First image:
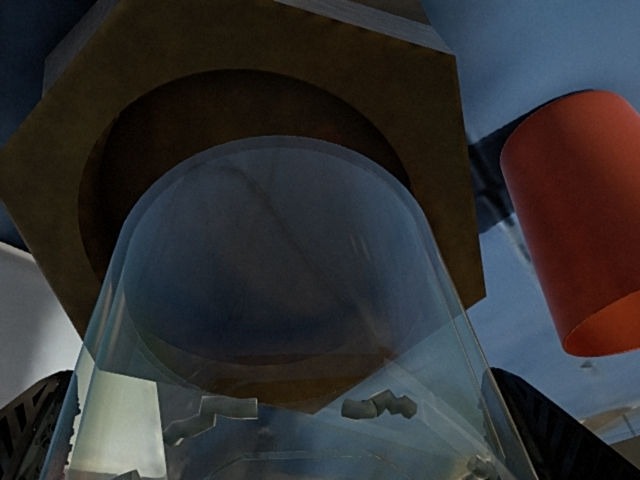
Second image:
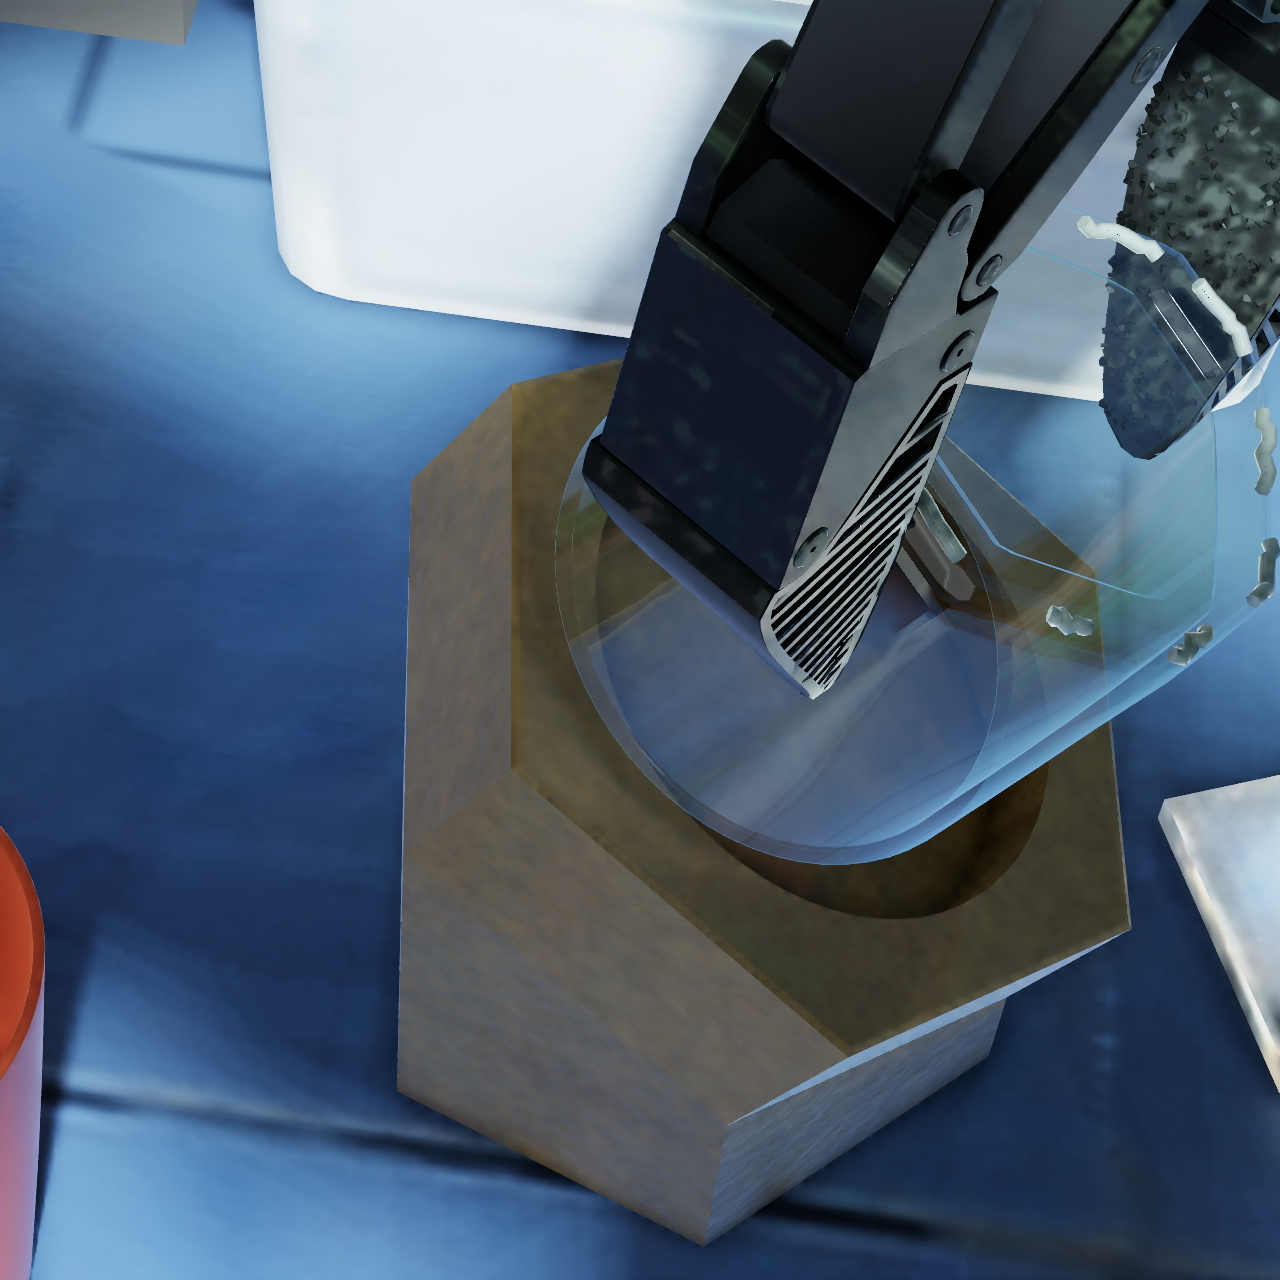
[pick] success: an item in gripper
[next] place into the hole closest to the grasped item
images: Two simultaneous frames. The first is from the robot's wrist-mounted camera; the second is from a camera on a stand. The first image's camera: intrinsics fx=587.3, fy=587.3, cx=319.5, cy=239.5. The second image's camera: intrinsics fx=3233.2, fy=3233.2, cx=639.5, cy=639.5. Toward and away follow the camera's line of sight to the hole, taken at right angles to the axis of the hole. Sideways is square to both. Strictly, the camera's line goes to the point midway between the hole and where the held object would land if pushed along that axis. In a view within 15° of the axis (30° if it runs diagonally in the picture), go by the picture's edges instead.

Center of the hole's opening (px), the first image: x=249, y=238
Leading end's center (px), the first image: x=279, y=290
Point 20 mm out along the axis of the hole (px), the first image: x=238, y=288
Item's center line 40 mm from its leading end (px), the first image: x=287, y=420
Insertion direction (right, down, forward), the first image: [0.01, -0.51, 0.86]
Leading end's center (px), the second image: x=790, y=609
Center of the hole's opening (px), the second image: x=830, y=660
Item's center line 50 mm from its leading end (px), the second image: x=996, y=470
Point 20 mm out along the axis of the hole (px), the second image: x=914, y=600
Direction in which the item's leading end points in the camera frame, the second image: [-0.48, 0.34, 0.81]
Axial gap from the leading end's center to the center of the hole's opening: 7 mm
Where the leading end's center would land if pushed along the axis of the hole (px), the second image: x=761, y=631
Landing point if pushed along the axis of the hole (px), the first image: x=281, y=272
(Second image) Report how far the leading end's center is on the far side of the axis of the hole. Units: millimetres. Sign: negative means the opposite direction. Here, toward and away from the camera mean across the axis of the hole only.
-8
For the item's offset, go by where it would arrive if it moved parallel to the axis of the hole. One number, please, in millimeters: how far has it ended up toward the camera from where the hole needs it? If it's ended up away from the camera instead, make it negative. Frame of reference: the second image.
+8 mm
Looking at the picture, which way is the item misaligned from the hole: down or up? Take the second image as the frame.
Up
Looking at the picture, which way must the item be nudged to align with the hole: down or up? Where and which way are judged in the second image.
Down
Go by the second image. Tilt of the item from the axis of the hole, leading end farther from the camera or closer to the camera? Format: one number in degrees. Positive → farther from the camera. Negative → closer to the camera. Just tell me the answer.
+6
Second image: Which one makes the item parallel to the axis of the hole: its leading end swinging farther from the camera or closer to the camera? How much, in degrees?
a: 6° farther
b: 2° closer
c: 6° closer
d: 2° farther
c
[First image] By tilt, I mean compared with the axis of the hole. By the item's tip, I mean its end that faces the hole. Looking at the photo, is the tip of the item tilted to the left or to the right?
To the left.
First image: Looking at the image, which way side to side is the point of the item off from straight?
Left
